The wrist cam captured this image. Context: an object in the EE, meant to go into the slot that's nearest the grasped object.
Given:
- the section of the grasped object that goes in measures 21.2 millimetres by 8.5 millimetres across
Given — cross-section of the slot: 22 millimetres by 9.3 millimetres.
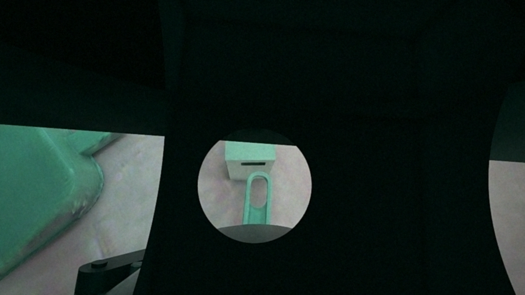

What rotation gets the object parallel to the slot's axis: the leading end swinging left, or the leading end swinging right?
Left
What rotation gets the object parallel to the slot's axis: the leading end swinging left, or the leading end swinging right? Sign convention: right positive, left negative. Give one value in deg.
-6
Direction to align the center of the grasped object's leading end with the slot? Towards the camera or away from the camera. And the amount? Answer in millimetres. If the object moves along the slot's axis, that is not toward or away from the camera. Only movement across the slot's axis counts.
Can't tell exactly from this view: probably between 2.0 mm away and 16.0 mm away. A closer look or another angle would help.
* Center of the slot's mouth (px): (253, 164)
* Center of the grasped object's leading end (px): (259, 172)
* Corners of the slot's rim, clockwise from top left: (240, 162), (266, 162), (265, 165), (241, 165)
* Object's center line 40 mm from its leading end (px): (256, 221)
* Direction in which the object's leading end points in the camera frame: [0.06, -0.93, 0.35]
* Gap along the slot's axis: 10.1 mm
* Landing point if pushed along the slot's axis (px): (259, 160)
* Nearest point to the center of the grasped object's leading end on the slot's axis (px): (253, 174)
